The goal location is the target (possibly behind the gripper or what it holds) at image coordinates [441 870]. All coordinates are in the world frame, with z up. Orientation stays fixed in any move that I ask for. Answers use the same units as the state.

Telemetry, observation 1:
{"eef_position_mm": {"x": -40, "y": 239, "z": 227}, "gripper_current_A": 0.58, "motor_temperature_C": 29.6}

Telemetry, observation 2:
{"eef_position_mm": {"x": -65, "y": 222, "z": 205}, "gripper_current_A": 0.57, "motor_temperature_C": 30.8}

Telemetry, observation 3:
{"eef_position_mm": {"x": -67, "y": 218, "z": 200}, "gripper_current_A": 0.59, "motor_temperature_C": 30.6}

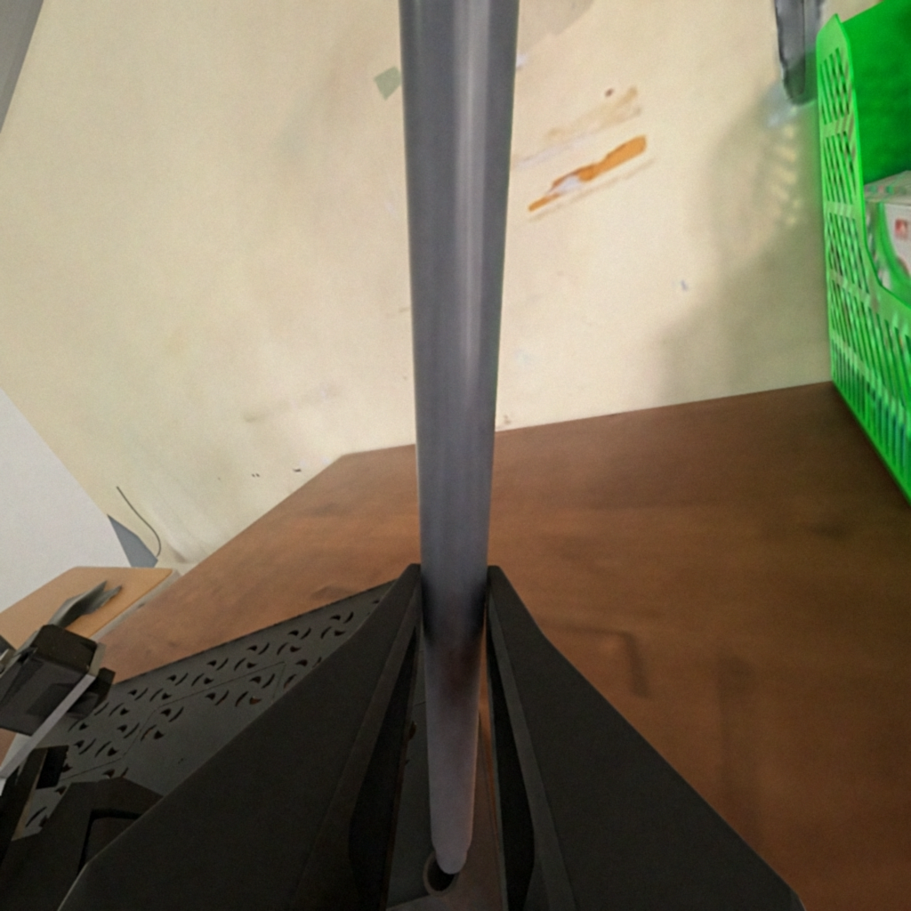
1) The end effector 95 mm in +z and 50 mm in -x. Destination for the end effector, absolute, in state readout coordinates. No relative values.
{"x": -117, "y": 218, "z": 295}
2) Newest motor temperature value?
30.6 C
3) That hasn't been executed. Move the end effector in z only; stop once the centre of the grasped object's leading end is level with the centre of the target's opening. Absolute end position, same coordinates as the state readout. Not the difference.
{"x": -67, "y": 218, "z": 195}
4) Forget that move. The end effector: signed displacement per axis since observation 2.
{"x": -2, "y": -4, "z": -5}
